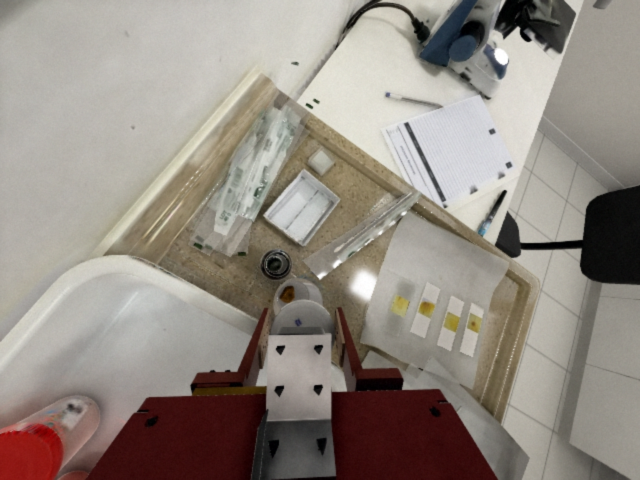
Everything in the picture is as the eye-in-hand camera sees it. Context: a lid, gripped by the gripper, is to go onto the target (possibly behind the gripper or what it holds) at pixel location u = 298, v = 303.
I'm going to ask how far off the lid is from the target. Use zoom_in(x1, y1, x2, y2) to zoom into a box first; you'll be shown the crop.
zoom_in(230, 250, 390, 410)
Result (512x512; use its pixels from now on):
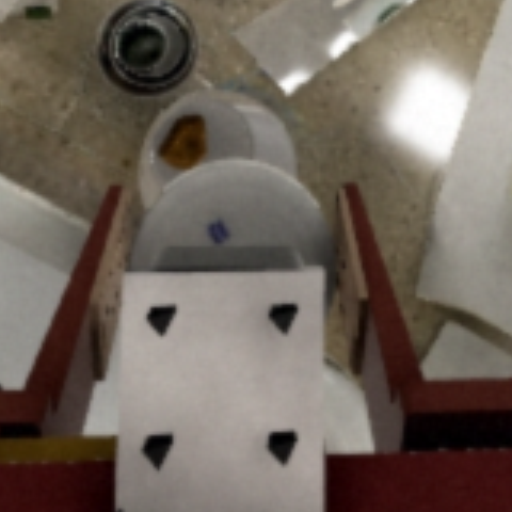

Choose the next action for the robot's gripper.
Swing the lid's rear end 10° right, pivoting on its leading end. Move the lid 18.6 mm up in the image. Then push it straight on.

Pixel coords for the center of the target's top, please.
(220, 172)

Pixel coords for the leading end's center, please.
(233, 262)

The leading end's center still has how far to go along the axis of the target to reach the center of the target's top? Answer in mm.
Unclear when looking along the axis: roughly 26 to 49 mm. A side view would settle it.

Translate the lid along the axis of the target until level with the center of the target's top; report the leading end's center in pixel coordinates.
(218, 233)
